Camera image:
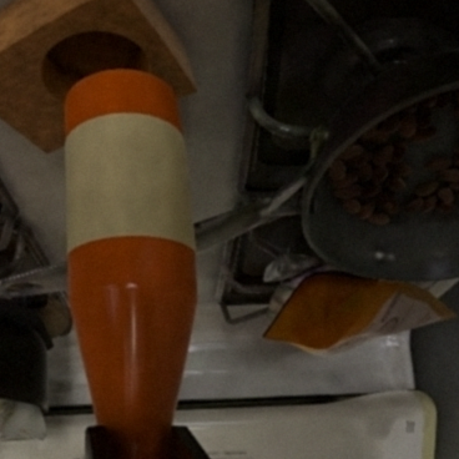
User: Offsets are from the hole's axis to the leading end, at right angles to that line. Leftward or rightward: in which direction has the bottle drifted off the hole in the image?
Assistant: Rightward
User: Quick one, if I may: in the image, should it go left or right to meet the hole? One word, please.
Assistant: left
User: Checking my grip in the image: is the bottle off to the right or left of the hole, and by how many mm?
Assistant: Right, 9 mm
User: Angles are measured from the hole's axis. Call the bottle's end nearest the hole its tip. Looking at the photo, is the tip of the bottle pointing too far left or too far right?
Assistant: It's pointing too far right.
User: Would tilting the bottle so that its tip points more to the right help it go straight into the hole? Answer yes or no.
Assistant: no
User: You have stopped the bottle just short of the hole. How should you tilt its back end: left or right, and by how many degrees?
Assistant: Right, 2°
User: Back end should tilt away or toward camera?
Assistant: toward
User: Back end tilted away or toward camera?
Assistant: away
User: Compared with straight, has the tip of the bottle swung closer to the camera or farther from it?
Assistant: closer
